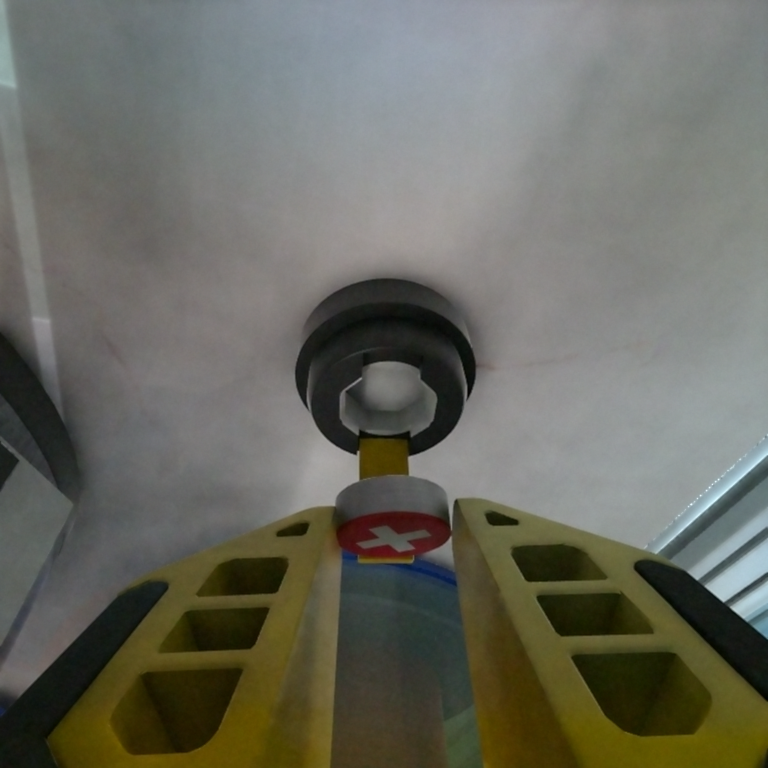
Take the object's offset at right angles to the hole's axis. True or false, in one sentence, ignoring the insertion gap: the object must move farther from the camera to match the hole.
True, it must move farther from the camera.

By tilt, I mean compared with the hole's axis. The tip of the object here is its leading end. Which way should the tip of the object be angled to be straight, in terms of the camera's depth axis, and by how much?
Away from the camera, 13°

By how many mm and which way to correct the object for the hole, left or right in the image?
0.7 mm right
